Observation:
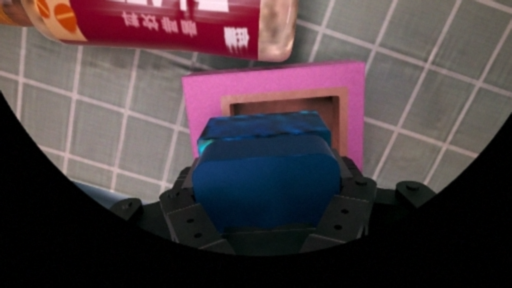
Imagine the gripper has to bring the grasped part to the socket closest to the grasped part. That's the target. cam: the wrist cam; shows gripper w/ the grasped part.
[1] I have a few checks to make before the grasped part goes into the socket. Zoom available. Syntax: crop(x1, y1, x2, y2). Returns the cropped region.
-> crop(150, 18, 420, 288)
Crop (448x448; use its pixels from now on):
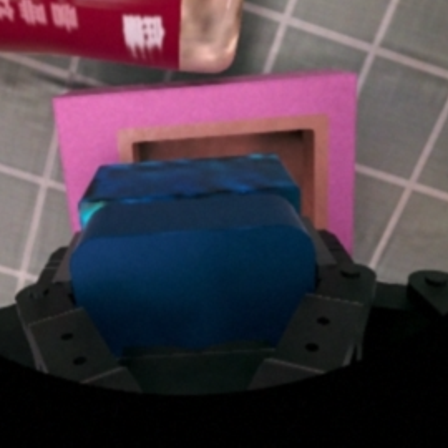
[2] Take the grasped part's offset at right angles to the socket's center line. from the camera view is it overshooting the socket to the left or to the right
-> to the left
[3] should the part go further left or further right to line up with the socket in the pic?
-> further right
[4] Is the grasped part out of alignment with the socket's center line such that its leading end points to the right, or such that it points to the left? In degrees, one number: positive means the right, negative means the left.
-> -1
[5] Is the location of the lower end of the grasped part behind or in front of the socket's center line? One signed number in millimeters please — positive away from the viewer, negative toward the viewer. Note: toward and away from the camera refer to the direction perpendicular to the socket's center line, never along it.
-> +3.9
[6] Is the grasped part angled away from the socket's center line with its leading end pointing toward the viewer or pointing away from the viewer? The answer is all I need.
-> toward
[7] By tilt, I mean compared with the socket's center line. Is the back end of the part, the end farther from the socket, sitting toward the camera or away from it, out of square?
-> Away from it
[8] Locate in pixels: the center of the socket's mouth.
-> (226, 221)
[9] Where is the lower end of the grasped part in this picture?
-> (192, 240)
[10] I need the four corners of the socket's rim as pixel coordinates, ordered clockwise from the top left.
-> (131, 142), (314, 128), (314, 294), (149, 304)
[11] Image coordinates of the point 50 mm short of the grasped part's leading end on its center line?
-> (196, 314)
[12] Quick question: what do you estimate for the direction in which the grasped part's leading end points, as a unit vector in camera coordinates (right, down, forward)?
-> [0.01, -0.35, 0.94]
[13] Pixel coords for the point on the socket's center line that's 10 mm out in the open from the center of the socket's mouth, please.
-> (228, 230)
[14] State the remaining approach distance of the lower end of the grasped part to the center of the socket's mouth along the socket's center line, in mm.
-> 6.9 mm
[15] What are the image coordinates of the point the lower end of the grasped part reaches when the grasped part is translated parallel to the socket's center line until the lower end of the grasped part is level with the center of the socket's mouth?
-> (192, 234)
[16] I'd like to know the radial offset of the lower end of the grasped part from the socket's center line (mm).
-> 14.0 mm
